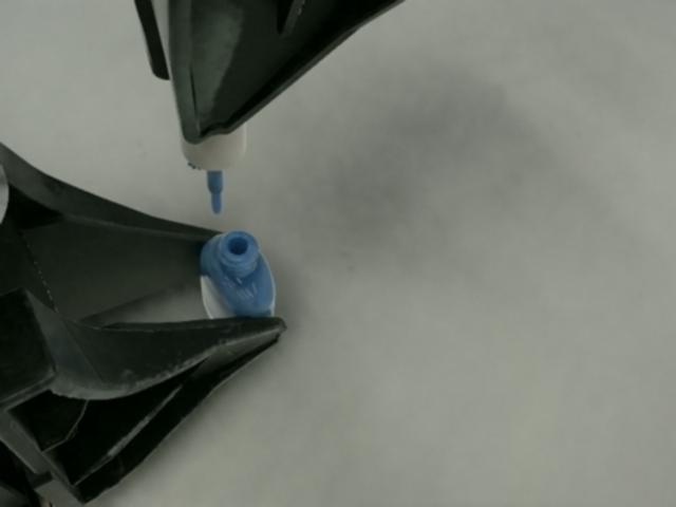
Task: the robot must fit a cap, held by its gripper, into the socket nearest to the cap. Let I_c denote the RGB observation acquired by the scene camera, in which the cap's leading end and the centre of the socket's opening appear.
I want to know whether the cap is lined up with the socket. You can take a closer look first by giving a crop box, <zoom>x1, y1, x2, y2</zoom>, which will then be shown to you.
<zoom>170, 130, 310, 270</zoom>
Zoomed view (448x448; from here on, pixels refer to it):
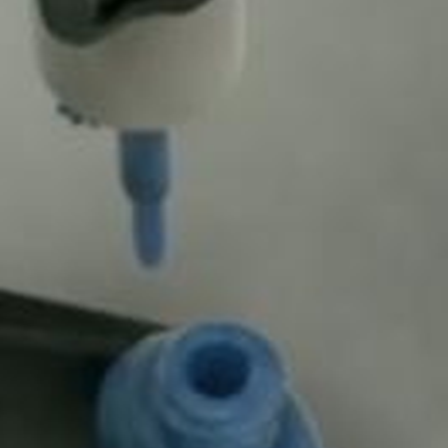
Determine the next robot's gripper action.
Shift the cap 6.2 mm right and 7.7 mm to the near side. Then slide it straight in.
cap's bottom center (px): [151, 264]
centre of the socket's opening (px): [218, 369]
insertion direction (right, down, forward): [-0.14, 0.47, 0.87]
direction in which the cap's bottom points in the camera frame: [-0.13, 0.46, 0.88]
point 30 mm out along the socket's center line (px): [220, 199]
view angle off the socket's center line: 29 degrees
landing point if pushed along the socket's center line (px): [152, 300]
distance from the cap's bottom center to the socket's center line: 9.9 mm
